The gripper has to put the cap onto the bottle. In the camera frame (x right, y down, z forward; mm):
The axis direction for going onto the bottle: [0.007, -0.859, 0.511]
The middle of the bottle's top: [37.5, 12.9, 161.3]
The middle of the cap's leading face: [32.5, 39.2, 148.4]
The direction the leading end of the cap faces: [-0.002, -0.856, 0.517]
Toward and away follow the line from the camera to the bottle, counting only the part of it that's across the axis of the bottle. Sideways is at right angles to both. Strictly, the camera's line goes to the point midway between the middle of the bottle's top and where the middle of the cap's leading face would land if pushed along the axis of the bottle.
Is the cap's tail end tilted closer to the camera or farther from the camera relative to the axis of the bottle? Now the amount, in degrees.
Closer, 0.3 deg

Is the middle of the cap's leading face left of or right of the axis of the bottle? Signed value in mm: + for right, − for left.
-5.3

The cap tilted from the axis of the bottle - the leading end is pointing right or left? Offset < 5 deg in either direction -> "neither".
neither

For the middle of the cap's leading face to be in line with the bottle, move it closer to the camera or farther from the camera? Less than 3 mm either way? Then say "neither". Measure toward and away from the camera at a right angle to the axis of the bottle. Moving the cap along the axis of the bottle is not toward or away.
neither
